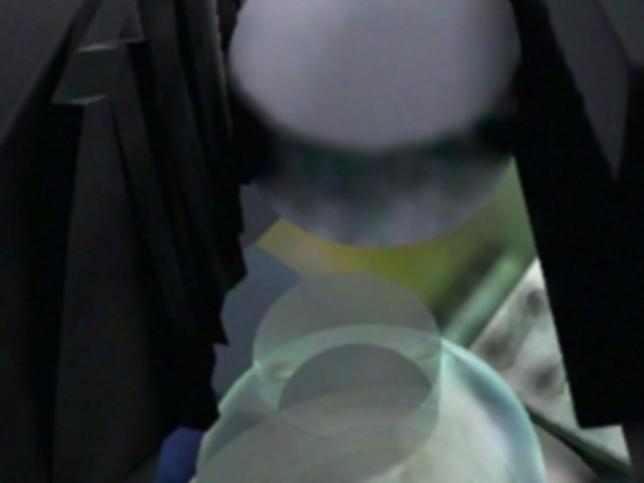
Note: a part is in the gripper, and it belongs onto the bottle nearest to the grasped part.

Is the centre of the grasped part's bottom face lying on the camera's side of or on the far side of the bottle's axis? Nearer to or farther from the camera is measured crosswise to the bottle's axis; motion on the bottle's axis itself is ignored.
far side
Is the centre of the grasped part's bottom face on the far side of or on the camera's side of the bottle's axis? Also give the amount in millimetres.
far side, 6 mm
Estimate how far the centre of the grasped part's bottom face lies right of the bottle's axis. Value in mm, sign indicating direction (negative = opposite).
6
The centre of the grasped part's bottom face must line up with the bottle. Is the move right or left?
left
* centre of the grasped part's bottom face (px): [379, 139]
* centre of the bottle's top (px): [346, 350]
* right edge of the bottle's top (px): [442, 339]
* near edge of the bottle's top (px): [355, 438]
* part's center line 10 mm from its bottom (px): [375, 65]
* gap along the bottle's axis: 30 mm
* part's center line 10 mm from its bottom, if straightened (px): [374, 64]
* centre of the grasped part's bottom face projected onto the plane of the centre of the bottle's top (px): [388, 298]
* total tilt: 1 degree
